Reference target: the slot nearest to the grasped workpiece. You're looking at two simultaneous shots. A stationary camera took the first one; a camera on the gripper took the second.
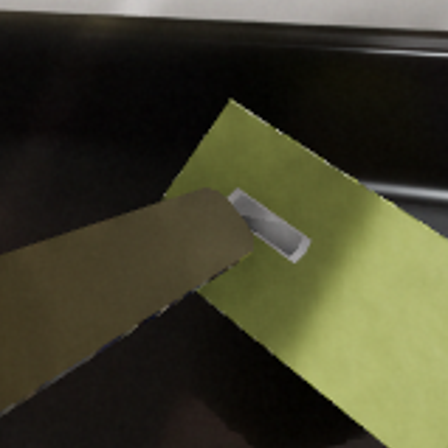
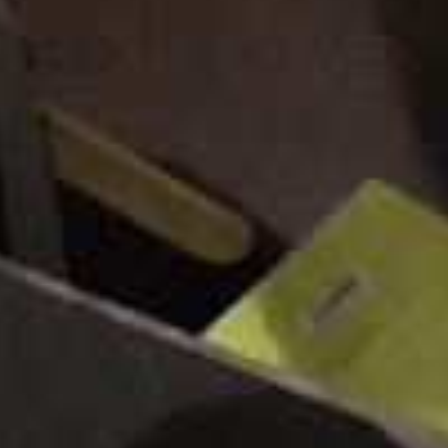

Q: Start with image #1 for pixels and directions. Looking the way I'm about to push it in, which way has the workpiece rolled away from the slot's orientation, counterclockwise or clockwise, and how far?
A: Clockwise, 19°.
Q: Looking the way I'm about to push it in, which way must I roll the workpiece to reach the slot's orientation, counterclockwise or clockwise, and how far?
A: Counterclockwise, 19°.
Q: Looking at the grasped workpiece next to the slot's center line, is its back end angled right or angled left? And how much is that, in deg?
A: 4° left
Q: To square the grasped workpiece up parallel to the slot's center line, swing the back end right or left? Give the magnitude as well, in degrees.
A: 4° right
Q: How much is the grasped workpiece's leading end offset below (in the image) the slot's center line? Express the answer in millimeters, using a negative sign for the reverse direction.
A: 0.0
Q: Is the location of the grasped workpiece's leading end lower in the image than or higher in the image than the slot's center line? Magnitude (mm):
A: 0.0 mm
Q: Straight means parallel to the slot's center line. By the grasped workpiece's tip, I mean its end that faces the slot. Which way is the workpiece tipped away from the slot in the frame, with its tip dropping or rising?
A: rising
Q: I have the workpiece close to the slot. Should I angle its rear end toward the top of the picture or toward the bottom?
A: Top
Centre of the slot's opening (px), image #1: x=265, y=224
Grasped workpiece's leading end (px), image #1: x=232, y=218
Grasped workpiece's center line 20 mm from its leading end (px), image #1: x=139, y=262
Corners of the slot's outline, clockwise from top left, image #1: x=240, y=192, x=305, y=238, x=291, y=258, x=227, y=211
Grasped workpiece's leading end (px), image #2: x=242, y=251
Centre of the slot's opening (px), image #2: x=333, y=300
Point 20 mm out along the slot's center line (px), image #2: x=183, y=220
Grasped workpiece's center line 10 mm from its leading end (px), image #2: x=156, y=201
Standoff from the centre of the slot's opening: 12.4 mm
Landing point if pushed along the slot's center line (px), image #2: x=334, y=299
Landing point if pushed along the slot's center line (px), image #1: x=264, y=224
